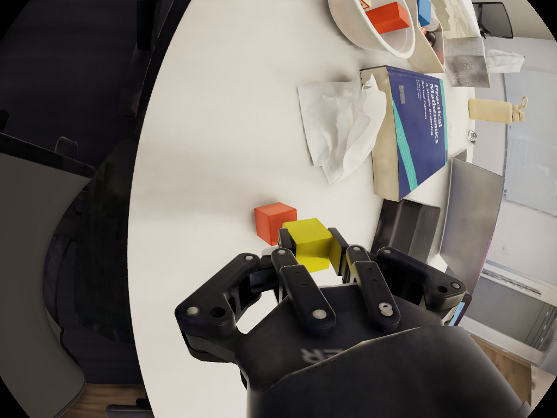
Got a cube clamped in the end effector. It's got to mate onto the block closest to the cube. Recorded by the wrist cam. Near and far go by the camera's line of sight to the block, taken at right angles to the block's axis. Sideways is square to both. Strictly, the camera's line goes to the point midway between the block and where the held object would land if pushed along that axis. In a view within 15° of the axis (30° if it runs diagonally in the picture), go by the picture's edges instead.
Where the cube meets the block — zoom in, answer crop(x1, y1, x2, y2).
crop(230, 190, 340, 300)
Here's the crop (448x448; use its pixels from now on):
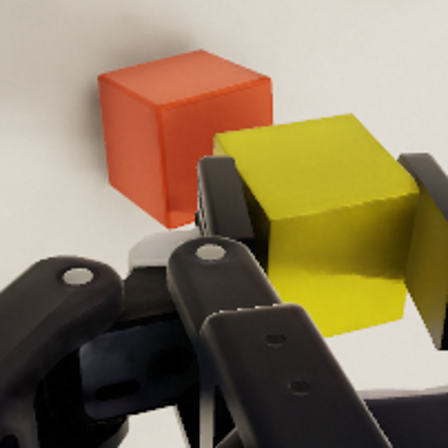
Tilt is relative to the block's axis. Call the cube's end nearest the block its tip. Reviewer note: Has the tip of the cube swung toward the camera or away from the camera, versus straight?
The tip has swung 6° away from the camera.
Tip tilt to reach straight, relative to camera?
6° toward the camera.
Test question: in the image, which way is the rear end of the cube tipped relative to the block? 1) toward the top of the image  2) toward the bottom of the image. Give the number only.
2
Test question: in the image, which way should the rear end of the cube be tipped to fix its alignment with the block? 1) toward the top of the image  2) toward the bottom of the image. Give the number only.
1
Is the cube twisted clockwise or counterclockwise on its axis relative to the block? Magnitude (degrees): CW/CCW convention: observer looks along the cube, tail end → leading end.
0°
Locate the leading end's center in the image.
(281, 187)
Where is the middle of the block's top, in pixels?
(222, 154)
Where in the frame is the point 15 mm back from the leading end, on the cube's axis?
(310, 228)
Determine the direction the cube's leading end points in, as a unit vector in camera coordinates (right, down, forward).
[-0.29, -0.43, 0.86]
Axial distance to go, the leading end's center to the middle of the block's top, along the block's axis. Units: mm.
21 mm
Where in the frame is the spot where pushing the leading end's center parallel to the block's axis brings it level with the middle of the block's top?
(222, 155)
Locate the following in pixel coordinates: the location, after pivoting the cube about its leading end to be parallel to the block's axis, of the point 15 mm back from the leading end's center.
(328, 213)
